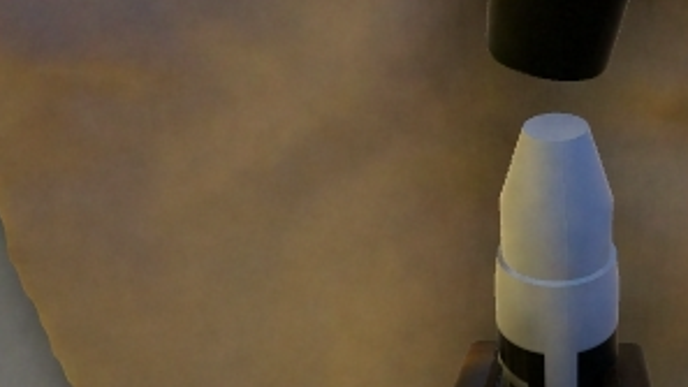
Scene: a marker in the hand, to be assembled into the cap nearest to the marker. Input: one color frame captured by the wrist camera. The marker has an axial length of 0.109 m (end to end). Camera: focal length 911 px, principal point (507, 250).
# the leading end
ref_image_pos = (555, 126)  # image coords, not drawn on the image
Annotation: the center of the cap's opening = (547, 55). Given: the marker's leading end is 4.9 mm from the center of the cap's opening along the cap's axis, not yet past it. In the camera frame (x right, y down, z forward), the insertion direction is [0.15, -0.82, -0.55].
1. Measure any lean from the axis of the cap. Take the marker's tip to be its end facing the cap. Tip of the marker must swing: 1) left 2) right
2
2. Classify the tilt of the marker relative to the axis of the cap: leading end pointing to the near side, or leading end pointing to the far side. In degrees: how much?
0°
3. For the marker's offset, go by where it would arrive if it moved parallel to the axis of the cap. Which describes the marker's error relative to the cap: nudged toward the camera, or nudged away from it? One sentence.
It's nudged toward the camera.
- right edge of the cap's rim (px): (603, 66)
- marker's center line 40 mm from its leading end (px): (557, 379)
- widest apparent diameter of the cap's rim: 115 px
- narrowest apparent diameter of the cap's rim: 42 px
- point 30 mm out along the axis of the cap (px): (512, 249)
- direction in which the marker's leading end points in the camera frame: [-0.04, -0.84, -0.54]
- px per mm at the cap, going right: 7.9
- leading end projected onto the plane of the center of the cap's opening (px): (562, 89)
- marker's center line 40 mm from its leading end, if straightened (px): (507, 373)
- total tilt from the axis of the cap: 11°
